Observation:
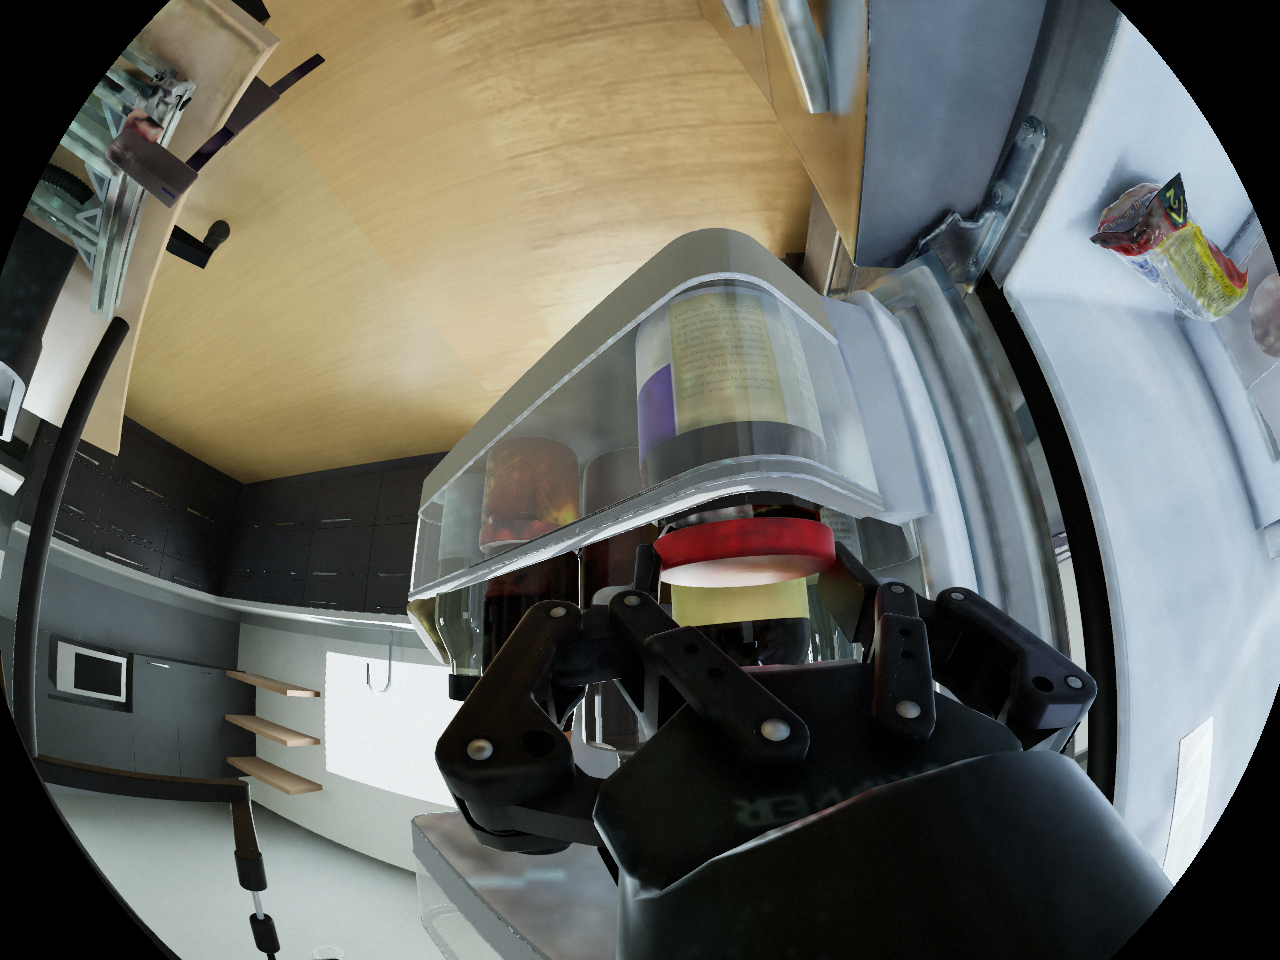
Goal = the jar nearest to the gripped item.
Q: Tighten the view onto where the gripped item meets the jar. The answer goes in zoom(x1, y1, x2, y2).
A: zoom(620, 370, 930, 680)
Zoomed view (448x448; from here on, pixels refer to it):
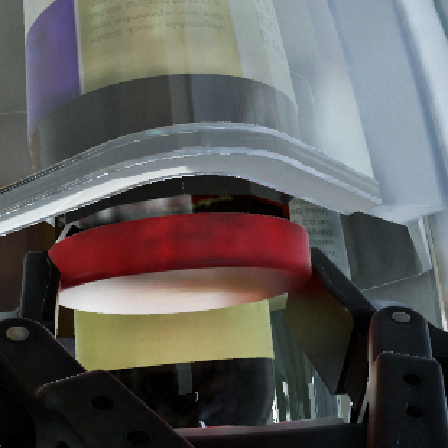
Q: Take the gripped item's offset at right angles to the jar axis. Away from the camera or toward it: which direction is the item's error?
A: Away from the camera.
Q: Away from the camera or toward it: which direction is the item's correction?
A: Toward the camera.
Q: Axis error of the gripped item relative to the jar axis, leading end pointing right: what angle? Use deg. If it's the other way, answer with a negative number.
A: 1
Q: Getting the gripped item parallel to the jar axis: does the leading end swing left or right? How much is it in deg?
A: 1° left
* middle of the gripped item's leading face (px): (177, 250)
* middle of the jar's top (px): (175, 234)
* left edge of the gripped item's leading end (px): (48, 260)
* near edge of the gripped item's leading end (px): (174, 213)
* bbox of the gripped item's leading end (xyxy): [46, 212, 307, 277]
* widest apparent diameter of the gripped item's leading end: 262 px
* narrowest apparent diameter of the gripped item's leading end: 62 px
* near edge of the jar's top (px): (171, 197)
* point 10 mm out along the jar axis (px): (178, 275)
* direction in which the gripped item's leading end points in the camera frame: [-0.01, -0.93, 0.37]
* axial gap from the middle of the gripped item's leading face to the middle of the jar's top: 3.1 mm
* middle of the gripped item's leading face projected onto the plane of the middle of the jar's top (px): (176, 238)
